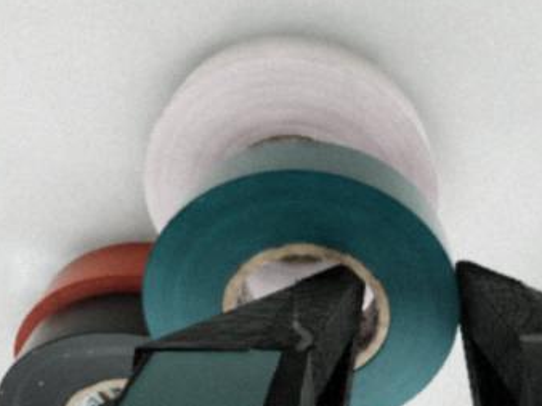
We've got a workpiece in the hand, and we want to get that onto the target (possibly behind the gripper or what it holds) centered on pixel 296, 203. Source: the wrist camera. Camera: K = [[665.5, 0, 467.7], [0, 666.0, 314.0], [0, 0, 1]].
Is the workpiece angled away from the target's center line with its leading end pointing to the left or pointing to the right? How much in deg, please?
1° right

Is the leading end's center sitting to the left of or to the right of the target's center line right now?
Right

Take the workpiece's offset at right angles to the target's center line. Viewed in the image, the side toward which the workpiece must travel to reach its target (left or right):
Left

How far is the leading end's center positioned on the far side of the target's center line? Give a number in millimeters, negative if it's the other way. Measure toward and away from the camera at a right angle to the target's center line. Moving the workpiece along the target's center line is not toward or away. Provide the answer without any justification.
9

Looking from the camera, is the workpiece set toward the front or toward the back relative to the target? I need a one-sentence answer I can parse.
It is set toward the back.

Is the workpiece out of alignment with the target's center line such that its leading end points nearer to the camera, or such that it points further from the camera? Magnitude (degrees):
2° further

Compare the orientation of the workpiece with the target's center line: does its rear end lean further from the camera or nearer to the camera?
Nearer
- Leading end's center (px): (313, 276)
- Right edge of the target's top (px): (436, 226)
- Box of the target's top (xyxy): [143, 55, 438, 319]
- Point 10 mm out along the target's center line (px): (293, 221)
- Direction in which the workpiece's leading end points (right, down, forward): [-0.13, -0.55, 0.83]
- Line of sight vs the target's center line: 27°

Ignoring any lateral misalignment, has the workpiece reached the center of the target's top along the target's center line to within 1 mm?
No
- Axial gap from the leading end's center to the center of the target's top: 20 mm
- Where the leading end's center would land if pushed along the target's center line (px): (317, 236)
